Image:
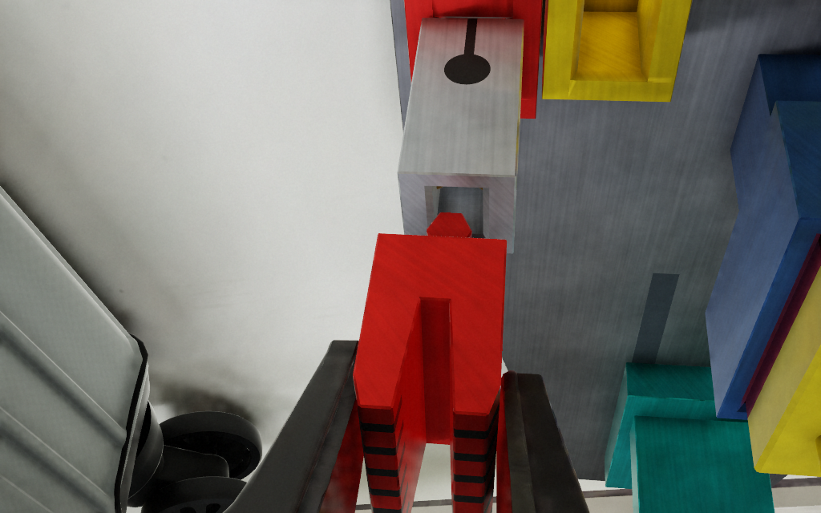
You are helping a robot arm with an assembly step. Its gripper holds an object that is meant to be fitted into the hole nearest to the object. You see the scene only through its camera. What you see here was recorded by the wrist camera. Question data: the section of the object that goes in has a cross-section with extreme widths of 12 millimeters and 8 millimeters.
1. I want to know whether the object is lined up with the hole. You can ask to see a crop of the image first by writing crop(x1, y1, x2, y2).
crop(280, 80, 620, 420)
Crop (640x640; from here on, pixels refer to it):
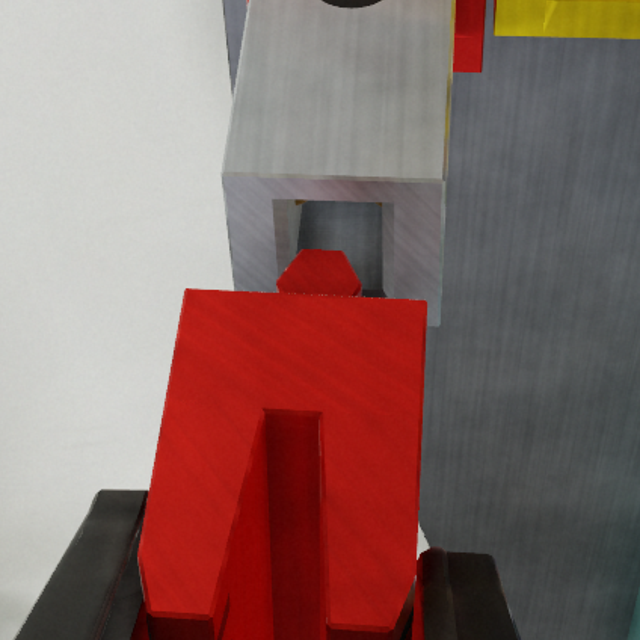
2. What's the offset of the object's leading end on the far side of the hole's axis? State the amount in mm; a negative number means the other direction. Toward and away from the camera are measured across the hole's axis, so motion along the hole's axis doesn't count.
2
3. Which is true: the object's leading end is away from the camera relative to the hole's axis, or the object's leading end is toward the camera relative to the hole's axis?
Away
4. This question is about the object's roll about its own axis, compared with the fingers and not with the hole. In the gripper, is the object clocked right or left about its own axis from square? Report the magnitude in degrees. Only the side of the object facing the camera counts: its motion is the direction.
1.7° left
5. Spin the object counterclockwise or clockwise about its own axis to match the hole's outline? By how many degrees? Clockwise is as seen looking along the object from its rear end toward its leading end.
1.2° counterclockwise
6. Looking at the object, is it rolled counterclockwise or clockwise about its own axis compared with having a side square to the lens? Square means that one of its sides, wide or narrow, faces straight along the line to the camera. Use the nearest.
Counterclockwise
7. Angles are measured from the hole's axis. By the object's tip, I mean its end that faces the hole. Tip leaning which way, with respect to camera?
Away from the camera.
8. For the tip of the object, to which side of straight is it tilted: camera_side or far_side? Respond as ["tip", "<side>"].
["tip", "far_side"]
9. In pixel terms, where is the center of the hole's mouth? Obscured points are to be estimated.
(334,254)
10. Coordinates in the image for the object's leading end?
(322,291)
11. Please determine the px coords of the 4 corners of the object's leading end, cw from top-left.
(294,246), (350,248), (349,334), (295,331)
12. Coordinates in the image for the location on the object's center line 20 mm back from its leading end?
(306,449)
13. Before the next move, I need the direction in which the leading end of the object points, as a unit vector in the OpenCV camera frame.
[0.10, -0.73, 0.67]
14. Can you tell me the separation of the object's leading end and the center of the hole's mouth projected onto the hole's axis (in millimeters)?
3
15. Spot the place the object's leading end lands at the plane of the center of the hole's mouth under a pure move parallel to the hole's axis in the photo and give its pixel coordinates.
(324,269)
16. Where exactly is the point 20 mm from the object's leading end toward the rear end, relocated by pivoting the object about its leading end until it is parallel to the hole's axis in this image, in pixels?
(304,460)
